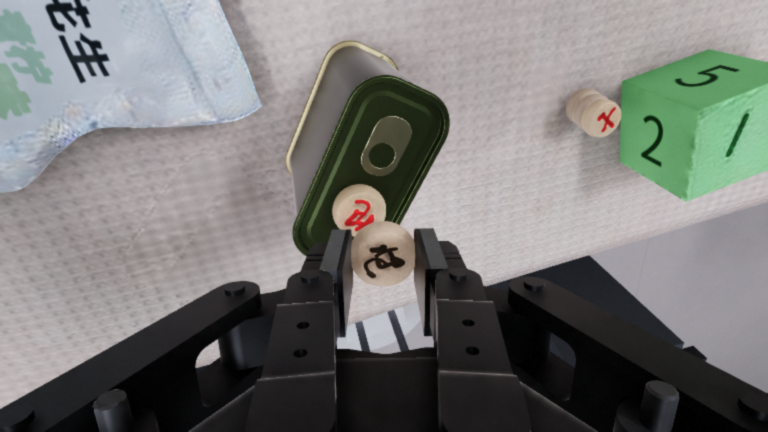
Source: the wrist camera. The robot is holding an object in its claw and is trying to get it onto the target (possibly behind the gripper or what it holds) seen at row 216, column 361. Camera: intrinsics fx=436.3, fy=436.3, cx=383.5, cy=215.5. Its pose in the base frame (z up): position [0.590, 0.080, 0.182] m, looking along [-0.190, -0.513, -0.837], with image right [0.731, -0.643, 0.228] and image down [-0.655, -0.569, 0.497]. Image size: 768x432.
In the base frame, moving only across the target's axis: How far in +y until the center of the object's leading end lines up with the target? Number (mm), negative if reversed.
-3.9
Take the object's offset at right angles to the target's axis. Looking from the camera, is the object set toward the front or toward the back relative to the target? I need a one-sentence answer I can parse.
It is set toward the front.
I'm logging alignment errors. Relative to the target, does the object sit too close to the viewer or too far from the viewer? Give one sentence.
It sits too close to the viewer.
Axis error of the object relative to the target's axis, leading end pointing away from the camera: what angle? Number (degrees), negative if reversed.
5
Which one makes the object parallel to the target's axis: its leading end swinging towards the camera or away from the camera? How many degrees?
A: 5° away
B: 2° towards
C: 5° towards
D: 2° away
C
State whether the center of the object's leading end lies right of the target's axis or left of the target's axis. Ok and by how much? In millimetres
right, 3.7 mm
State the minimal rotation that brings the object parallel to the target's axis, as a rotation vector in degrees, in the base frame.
[9, 8, 0]
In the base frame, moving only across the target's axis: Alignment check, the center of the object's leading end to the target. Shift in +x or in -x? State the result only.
-x
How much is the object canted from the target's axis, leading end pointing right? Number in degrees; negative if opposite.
11
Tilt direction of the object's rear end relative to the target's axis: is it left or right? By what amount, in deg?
left, 11°
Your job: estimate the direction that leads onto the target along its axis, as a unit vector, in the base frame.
[0.00, 0.00, -1.00]
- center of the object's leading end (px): [383, 246]
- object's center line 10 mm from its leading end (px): [383, 262]
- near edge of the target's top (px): [353, 195]
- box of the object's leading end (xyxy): [351, 219, 414, 271]
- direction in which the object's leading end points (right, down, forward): [-0.02, -0.49, 0.87]
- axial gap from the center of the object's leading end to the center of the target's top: 35.4 mm
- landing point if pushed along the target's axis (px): [365, 202]
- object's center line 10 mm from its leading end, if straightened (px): [389, 262]
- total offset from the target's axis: 7.1 mm
